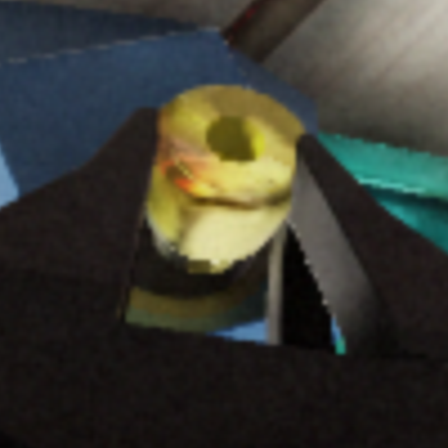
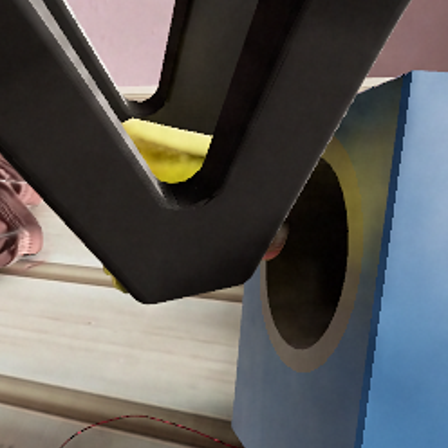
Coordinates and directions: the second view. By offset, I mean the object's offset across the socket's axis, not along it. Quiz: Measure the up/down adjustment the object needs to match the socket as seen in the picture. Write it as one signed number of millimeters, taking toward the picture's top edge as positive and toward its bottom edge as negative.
-5.6 mm

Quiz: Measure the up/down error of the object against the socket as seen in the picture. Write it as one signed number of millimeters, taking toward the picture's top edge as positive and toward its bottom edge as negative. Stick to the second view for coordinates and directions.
+5.6 mm
